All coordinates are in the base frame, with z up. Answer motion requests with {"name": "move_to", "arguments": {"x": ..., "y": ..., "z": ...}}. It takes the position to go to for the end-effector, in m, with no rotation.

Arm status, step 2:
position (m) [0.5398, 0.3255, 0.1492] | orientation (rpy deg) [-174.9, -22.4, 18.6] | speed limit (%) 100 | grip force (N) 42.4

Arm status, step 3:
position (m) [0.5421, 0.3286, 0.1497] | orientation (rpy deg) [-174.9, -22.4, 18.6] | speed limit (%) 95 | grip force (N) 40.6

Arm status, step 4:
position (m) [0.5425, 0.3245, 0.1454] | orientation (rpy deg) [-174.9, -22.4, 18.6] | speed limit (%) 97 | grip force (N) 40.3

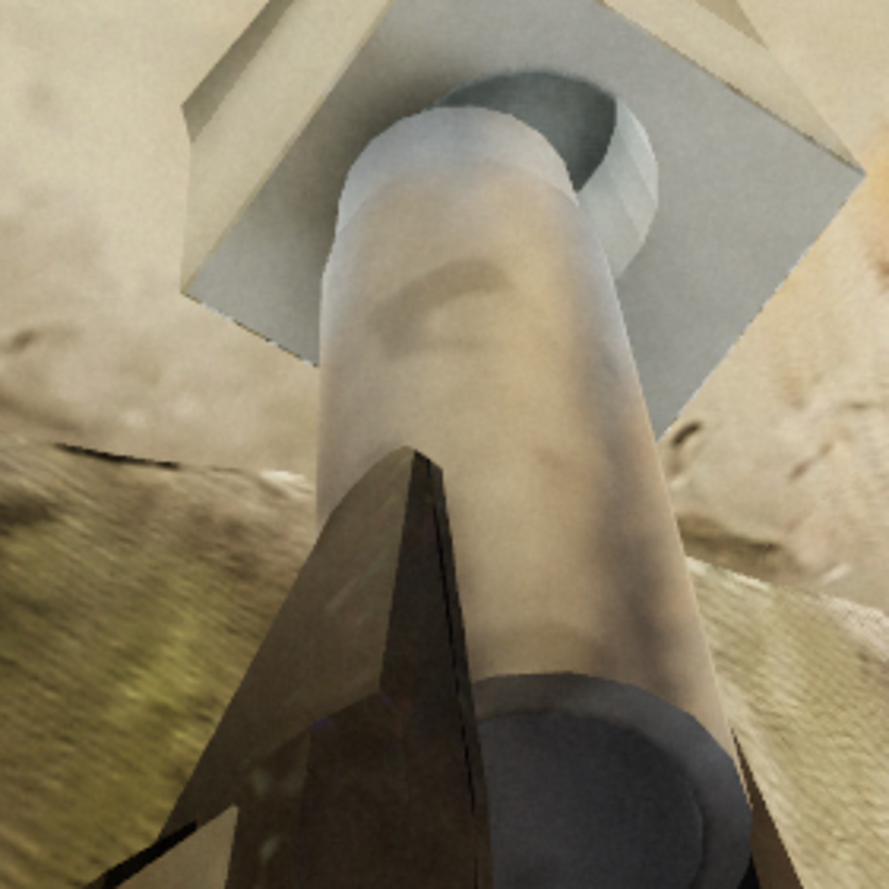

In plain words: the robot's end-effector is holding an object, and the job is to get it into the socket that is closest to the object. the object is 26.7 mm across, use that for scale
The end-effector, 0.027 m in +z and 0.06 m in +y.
{"name": "move_to", "arguments": {"x": 0.5425, "y": 0.3845, "z": 0.1724}}
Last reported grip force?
40.3 N
